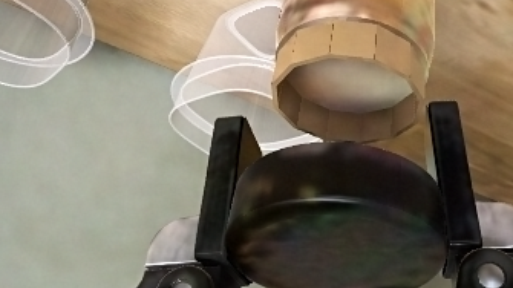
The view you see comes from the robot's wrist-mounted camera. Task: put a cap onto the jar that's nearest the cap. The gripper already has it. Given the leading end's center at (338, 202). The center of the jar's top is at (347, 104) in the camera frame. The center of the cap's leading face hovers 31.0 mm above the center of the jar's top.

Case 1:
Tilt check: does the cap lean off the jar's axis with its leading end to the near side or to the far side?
Far side

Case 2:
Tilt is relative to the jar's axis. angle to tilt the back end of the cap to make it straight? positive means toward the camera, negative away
-7°

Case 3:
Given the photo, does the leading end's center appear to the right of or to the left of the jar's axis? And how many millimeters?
0.5 mm right

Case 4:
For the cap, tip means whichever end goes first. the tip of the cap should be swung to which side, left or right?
right

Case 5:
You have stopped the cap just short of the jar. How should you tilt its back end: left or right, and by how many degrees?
Left, 3°

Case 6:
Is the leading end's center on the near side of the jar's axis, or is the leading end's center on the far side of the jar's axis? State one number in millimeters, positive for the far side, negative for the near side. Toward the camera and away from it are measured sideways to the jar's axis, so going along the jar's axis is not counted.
-3.8

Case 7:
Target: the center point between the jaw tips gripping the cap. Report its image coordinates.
(338, 121)

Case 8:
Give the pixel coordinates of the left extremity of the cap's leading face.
(235, 196)

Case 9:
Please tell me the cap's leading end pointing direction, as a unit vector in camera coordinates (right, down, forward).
[0.04, -0.76, 0.65]

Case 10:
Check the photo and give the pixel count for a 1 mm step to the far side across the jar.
2.1

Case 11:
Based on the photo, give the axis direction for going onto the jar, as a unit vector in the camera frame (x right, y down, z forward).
[0.10, -0.83, 0.55]

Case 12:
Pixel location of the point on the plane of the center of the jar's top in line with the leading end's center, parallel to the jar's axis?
(349, 96)
